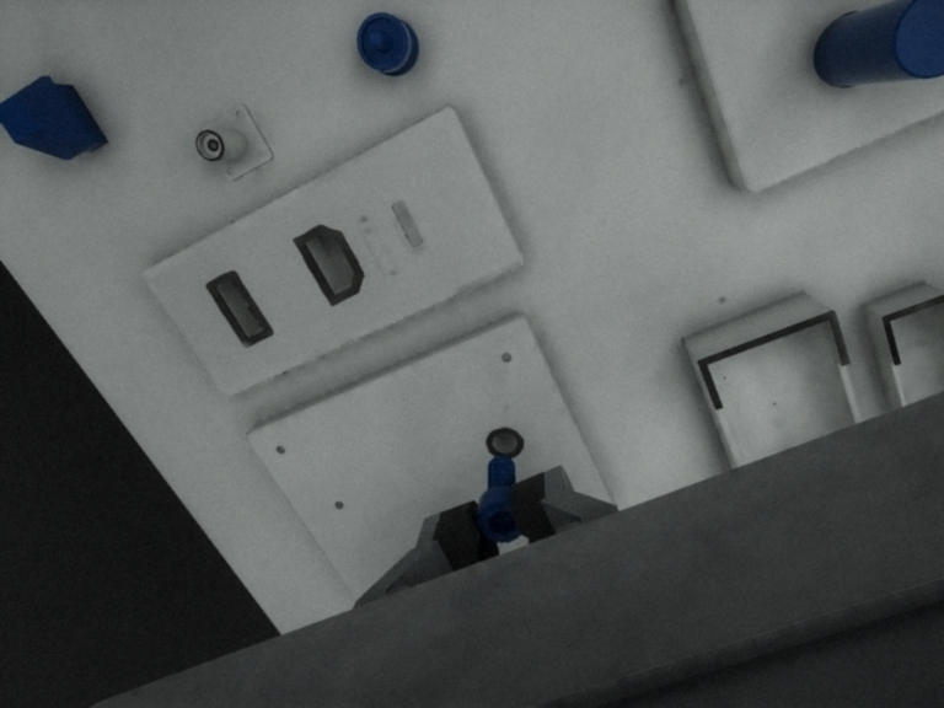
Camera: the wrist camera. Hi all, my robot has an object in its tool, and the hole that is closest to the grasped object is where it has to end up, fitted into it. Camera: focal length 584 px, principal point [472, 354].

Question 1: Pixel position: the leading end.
[501, 466]

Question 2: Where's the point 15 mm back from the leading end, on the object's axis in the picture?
[501, 493]

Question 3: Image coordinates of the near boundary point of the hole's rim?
[505, 432]

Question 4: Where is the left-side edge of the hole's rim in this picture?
[492, 442]

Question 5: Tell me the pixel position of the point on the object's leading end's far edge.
[500, 478]

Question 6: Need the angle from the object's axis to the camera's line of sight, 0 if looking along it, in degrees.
30.6

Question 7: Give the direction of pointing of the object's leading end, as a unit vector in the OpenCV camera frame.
[0.05, -0.34, 0.94]

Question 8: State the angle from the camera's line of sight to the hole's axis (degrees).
30.6

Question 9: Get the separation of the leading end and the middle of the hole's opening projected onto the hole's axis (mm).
22.1

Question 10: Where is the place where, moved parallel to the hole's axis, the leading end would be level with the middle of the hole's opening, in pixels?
[505, 431]

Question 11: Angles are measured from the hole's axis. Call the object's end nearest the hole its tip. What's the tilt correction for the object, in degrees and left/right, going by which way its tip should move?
3.0° right

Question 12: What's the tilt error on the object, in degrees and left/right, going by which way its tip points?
3.0° left

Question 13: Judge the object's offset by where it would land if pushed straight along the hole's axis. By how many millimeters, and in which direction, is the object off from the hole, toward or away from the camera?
4.9 mm toward the camera

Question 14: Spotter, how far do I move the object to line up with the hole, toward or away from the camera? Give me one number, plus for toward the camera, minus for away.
-4.9 mm

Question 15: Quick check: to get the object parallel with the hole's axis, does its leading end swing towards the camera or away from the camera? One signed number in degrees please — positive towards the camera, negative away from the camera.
2.3

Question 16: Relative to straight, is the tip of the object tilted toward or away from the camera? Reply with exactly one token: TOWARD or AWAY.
AWAY

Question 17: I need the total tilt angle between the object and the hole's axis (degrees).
3.8
